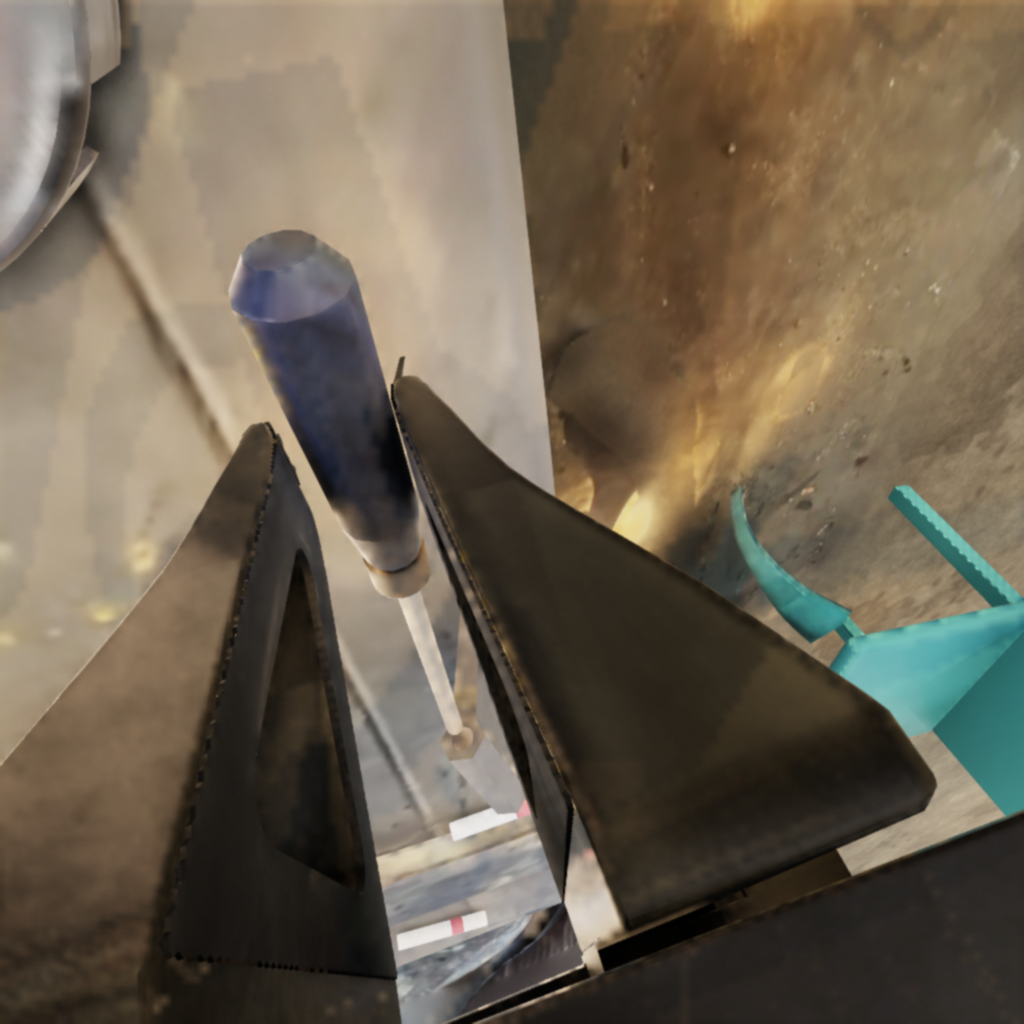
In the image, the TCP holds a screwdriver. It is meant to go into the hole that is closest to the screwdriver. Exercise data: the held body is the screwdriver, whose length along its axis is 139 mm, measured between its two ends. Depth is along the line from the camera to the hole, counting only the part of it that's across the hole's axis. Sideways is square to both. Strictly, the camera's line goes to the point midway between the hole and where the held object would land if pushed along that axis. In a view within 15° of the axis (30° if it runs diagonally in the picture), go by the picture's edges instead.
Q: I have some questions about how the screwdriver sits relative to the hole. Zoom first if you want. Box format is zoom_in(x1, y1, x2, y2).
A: zoom_in(390, 660, 490, 760)
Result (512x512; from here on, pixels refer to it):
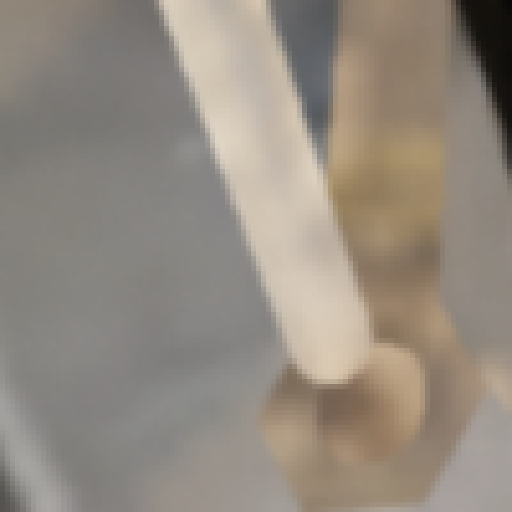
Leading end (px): (332, 346)
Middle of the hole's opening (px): (371, 403)
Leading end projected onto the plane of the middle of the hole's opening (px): (350, 368)
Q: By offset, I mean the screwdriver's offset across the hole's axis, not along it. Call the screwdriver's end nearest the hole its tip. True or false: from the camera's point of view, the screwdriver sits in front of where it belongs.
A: False
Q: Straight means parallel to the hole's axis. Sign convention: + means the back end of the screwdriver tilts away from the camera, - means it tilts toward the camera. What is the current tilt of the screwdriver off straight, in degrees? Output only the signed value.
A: -12
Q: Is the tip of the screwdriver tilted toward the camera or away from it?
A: away
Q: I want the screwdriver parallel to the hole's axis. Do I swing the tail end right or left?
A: Left
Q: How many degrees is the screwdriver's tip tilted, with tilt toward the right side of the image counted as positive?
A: -7°
